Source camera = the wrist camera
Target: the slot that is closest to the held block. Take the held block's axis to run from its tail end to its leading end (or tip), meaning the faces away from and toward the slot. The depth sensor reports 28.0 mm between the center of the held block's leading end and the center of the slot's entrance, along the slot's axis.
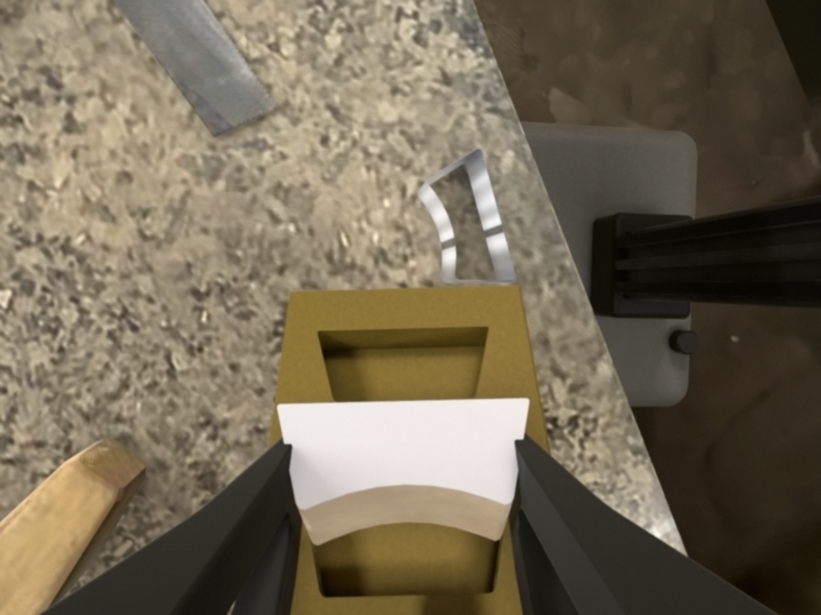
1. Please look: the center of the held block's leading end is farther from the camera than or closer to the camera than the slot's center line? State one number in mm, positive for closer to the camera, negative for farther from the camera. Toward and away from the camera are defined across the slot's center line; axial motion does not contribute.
-1
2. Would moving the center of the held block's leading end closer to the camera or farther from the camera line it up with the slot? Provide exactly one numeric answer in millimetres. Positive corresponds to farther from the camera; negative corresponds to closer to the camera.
-1
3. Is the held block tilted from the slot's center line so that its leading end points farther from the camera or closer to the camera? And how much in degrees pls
2° closer
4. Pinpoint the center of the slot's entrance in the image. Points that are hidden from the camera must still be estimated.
x=406, y=538
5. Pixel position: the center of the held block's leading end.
x=405, y=491
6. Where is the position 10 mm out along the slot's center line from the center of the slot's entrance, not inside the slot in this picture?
x=405, y=524
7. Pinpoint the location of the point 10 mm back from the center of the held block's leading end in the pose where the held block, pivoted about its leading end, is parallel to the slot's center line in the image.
x=404, y=471
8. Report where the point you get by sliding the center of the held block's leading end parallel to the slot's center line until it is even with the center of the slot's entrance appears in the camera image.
x=408, y=535
